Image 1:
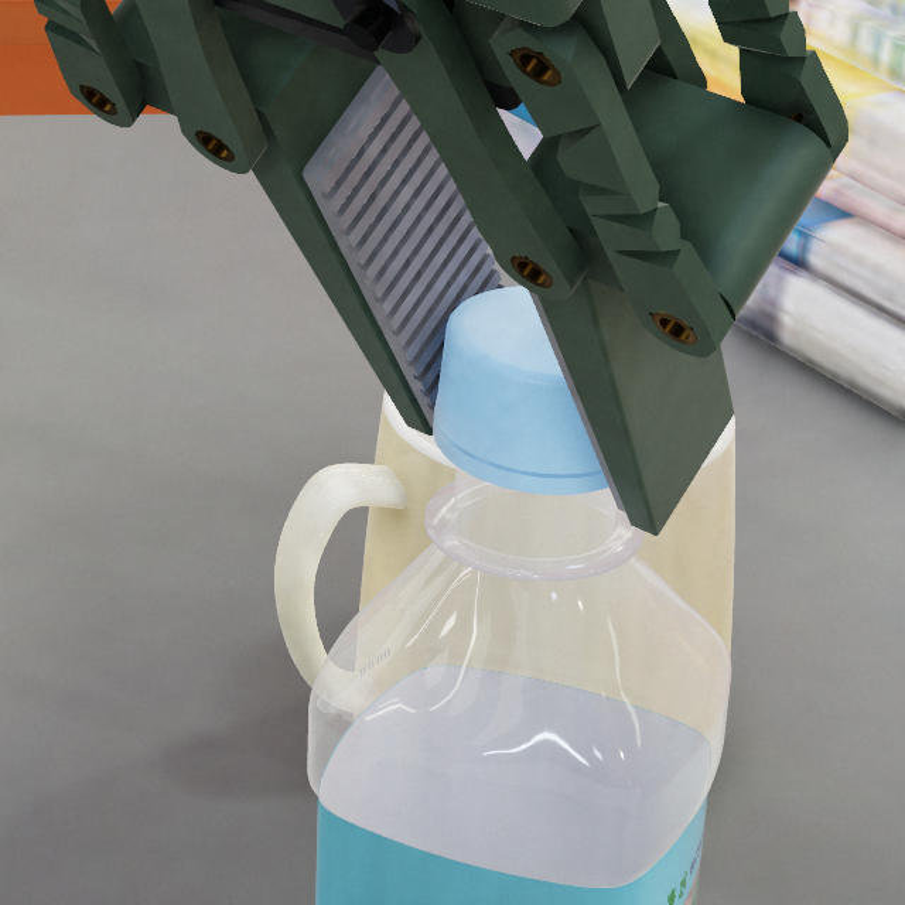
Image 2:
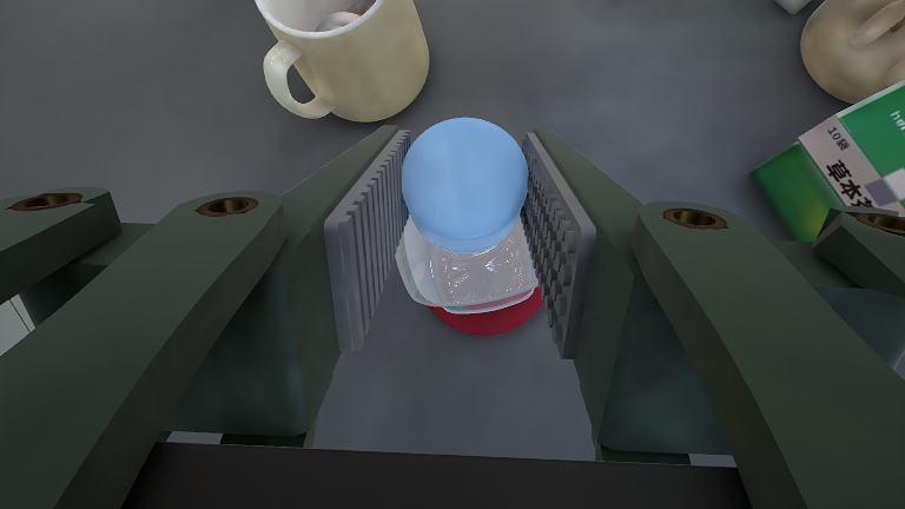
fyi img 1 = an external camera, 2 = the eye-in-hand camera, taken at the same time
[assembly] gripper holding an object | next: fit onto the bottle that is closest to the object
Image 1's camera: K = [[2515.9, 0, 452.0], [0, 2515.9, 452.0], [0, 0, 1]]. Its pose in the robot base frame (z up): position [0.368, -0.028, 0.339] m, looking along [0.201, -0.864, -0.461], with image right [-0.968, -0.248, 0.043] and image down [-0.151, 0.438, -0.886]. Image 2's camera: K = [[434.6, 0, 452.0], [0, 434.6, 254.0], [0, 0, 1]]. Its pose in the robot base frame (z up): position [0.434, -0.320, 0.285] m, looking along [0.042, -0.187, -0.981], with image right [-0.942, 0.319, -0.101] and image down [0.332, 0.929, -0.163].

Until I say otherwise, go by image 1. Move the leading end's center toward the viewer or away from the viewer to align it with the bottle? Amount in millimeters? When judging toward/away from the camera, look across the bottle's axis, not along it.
2 mm away
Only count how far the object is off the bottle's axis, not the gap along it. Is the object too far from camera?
No
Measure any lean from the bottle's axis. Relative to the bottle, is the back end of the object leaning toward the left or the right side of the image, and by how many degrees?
Toward the right side, 3.6 degrees
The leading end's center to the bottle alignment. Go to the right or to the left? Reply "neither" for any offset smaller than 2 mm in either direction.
neither
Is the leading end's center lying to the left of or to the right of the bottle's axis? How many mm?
0 mm
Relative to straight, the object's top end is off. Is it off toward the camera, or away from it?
toward
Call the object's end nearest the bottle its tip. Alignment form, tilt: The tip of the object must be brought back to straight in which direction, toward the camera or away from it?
The tip must be brought back 2.1° toward the camera.
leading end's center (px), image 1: (537, 441)
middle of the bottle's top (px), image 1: (535, 517)
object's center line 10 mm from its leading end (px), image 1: (545, 383)
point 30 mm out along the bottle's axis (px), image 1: (547, 339)
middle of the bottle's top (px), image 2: (466, 205)
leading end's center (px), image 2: (464, 198)
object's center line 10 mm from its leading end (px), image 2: (464, 187)
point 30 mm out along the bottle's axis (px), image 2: (457, 172)
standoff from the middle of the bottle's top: 14 mm
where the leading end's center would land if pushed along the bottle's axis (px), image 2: (467, 211)
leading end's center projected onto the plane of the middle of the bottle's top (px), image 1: (531, 523)
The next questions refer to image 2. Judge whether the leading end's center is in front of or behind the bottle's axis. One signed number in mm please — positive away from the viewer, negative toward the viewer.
-2
